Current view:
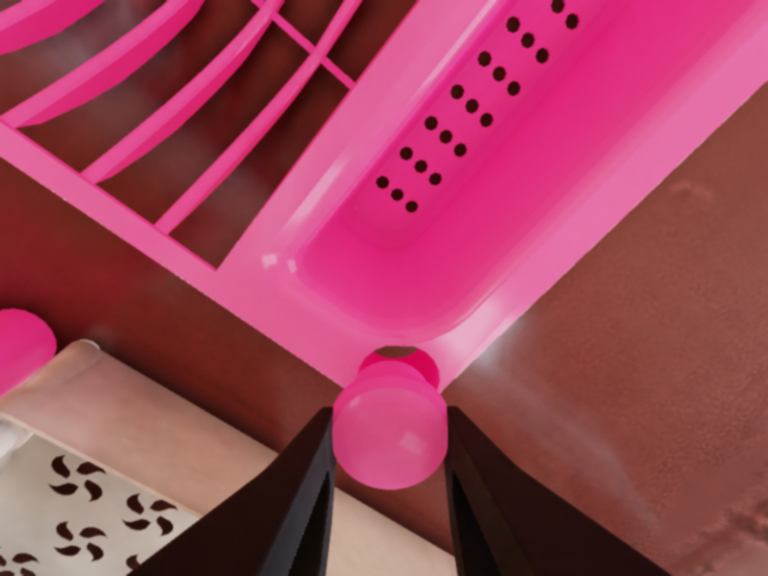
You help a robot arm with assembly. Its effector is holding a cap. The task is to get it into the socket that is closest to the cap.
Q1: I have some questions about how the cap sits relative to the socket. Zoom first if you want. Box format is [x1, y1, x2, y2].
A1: [300, 300, 520, 520]
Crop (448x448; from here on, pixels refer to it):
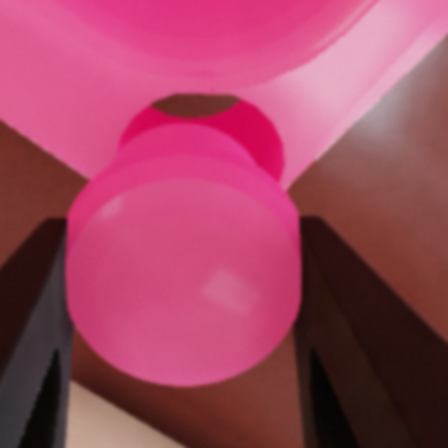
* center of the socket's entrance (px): (200, 161)
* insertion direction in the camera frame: [-0.02, -0.38, 0.92]
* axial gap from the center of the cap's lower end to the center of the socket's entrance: 9 mm
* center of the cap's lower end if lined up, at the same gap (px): (203, 198)
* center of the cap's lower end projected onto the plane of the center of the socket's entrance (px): (180, 161)

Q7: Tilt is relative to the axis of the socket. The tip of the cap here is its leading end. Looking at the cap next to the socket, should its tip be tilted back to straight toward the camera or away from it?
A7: Its tip should be tilted back toward the camera.

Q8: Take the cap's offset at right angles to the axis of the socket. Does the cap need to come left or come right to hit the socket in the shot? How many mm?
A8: Right, 3 mm

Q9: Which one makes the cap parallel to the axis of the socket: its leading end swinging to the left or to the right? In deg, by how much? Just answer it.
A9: left, 1°

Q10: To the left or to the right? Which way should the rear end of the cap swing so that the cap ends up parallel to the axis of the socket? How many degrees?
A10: right, 1°
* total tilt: 7°
